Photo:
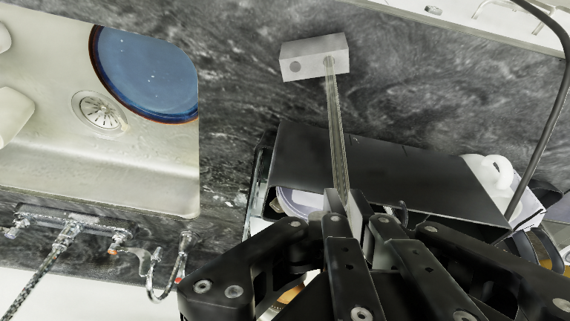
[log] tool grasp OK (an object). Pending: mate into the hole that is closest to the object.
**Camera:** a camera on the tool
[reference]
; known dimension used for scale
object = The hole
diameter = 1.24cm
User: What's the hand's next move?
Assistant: Tilt the object's back end 5° to the near side, pivoting on its leading end. Shift the object 4.7 mm to the far side. Then push it straight in.
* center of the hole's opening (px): [328, 61]
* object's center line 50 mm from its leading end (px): [331, 85]
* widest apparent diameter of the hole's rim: 12 px
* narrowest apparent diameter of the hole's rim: 11 px
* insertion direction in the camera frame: [0.06, -0.68, 0.73]
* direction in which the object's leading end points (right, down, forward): [0.06, -0.74, 0.67]
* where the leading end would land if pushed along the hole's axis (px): [328, 57]
